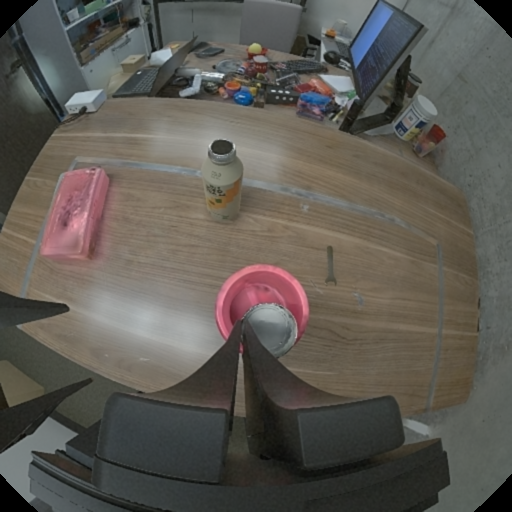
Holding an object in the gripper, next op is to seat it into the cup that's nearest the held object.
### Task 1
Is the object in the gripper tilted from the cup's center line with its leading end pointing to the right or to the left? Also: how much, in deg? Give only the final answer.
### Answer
Right, 1.3°
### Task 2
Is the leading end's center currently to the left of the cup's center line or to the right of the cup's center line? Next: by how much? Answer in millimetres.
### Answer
Right, 0.6 mm
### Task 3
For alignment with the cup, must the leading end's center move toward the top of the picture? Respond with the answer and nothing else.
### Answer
Yes
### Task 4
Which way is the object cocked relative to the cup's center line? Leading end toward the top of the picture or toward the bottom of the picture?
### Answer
Up
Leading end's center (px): [265, 328]
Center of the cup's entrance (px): [263, 310]
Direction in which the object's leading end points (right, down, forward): [-0.09, 0.16, 0.98]
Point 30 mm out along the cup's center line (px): [270, 308]
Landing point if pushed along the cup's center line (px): [264, 328]
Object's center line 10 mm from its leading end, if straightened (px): [268, 329]
